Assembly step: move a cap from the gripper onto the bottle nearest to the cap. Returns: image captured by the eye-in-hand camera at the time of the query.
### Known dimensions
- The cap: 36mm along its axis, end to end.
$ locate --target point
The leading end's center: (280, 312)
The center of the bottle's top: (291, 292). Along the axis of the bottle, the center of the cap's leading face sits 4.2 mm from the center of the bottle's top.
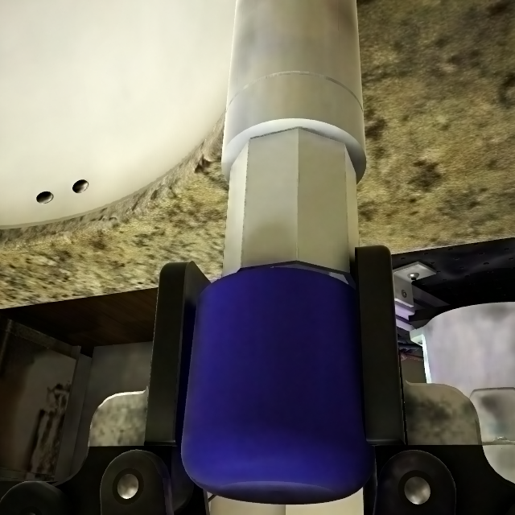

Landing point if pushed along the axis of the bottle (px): (280, 294)
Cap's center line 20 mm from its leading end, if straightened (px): (277, 407)
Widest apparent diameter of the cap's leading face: 169 px
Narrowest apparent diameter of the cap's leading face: 80 px
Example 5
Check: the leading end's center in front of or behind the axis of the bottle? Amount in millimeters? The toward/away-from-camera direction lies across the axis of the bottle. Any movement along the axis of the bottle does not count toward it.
2 mm behind
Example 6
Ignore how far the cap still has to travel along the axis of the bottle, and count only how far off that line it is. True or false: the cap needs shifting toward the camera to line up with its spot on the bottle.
True
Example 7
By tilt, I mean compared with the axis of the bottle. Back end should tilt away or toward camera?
away
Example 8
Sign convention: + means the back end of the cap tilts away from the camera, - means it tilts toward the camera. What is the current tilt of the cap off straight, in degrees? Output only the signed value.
-7.3
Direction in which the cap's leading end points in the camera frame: [0.04, -0.83, 0.56]
